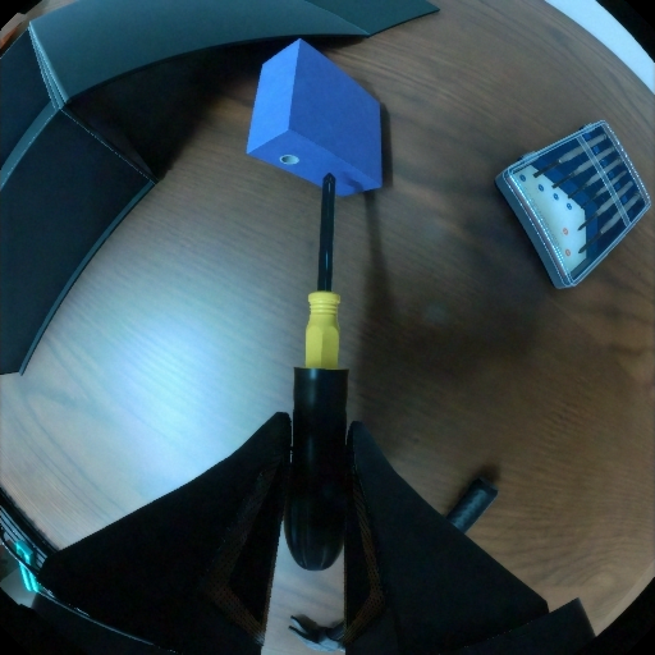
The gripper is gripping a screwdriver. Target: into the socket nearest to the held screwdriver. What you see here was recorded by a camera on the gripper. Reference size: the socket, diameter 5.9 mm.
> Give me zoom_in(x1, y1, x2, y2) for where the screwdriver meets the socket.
zoom_in(260, 120, 400, 260)
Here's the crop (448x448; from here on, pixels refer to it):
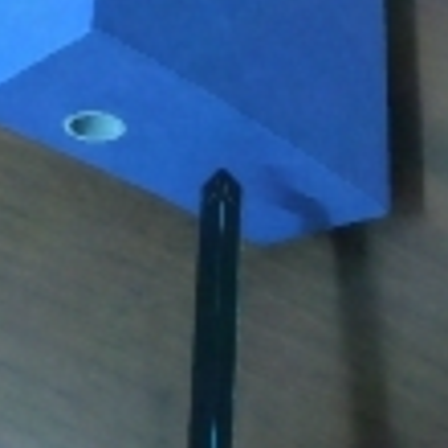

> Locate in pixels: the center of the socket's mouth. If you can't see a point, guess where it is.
(94, 127)

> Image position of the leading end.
(222, 170)

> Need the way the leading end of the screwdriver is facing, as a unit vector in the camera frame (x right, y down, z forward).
[0.04, -0.99, 0.10]

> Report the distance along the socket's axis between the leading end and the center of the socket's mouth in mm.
4.9 mm

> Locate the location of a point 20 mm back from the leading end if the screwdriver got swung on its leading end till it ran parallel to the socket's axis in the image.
(216, 328)

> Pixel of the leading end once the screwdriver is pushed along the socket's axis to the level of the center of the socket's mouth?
(224, 135)

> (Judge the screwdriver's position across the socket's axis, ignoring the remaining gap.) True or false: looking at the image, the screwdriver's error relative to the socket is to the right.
True

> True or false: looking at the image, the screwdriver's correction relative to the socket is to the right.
False

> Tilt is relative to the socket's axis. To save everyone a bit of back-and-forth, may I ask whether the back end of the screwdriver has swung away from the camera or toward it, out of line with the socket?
Toward

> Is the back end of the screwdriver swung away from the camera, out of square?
No
